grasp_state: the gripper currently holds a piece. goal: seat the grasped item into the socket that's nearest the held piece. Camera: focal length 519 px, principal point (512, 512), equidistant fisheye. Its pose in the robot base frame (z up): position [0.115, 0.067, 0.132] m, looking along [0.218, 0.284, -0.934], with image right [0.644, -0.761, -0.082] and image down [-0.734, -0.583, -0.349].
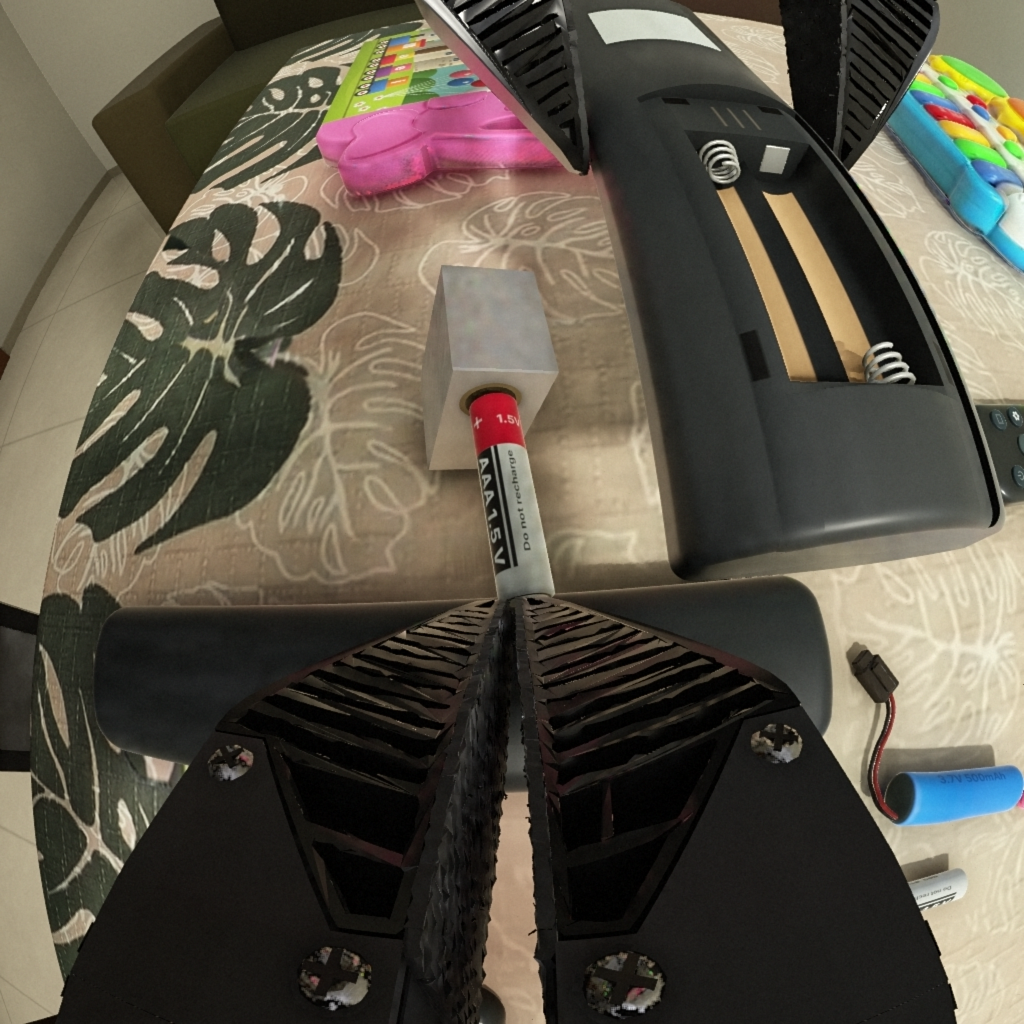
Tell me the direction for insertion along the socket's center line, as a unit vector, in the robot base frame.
[0.66, 0.75, 0.00]

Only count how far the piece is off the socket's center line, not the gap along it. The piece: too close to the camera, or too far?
Too close

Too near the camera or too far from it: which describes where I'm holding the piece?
Too near the camera.

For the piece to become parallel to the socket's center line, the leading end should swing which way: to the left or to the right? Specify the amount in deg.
0.9° right

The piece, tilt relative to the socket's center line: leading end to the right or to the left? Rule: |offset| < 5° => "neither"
neither

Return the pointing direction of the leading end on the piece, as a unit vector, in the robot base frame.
[0.65, 0.76, -0.06]

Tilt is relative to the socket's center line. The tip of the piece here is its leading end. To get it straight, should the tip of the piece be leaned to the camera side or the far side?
Lean it 3.6° to the camera side.

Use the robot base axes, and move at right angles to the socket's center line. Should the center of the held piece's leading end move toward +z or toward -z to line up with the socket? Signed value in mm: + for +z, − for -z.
-2.5

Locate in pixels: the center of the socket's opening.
(490, 401)

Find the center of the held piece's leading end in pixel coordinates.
(492, 402)

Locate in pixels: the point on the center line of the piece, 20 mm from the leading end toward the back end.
(506, 482)

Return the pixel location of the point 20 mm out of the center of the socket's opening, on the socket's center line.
(503, 482)

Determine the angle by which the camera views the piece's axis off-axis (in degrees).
53.2

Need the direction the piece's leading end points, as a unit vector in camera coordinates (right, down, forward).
[-0.16, -0.90, 0.41]

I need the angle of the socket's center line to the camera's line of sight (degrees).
56.6

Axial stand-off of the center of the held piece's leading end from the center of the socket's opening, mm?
1.8 mm

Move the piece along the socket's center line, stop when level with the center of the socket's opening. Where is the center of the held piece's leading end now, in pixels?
(491, 395)

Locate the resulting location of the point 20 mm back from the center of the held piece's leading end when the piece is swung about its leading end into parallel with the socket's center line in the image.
(505, 485)
